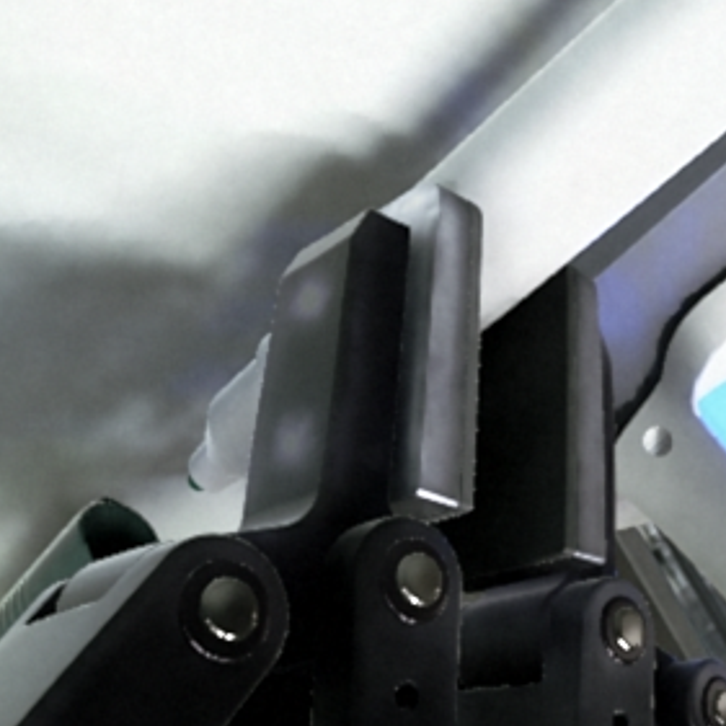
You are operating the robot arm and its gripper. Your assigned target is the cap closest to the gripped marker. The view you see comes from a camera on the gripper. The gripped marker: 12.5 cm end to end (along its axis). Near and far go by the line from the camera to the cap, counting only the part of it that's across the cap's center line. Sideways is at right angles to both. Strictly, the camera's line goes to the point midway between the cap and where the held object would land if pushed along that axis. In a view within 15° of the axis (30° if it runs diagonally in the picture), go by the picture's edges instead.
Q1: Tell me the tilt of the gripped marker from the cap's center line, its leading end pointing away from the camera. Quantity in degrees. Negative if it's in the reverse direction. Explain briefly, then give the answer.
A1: Leading end at (194, 484)
50 mm back along its center line: (400, 302)
If it were straight, that would be at (402, 277)
The difference has a component of 17.0 px toward the camera
At about 3.29 px/mm, that's 17.0 / 3.29 = 5.2 mm
Its back end leans asin(5.2 / 50) = 6° that way, so its leading end points away from the camera
So: +6

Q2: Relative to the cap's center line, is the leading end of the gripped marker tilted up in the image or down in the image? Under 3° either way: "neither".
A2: neither

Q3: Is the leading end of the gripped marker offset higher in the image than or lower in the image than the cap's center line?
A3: lower

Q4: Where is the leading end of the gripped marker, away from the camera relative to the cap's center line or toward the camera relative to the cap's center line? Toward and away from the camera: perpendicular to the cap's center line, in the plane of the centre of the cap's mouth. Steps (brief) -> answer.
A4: Leading end at (194, 484), cap at (122, 541)
Gap along the axis ≈ 23.1 mm
Pushed straight in, it lands at (122, 556)
Its miss has a component of 10.6 px toward the camera
Scale that way ≈ 4.16 px/mm
Offset = 10.6 / 4.16 = 2.5 mm
So: toward
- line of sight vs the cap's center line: 44°
